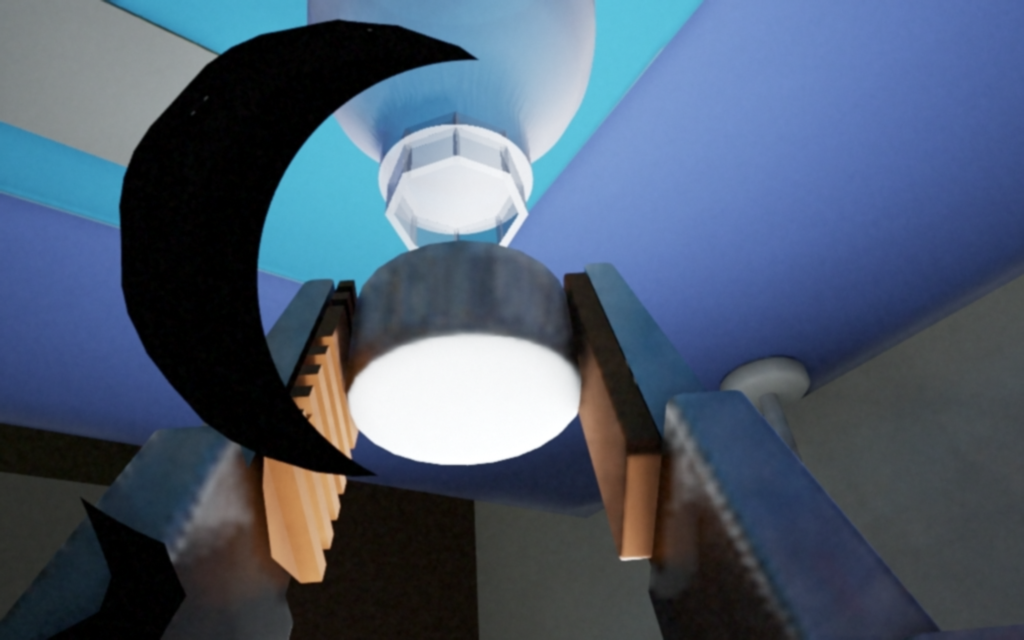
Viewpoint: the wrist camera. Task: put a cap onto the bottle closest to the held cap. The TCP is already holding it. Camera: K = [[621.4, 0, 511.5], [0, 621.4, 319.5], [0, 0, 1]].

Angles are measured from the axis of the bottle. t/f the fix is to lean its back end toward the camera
false
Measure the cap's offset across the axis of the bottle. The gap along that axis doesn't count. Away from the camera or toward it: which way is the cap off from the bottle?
toward
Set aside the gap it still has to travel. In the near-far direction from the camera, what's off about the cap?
It's too near the camera.
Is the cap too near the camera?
Yes
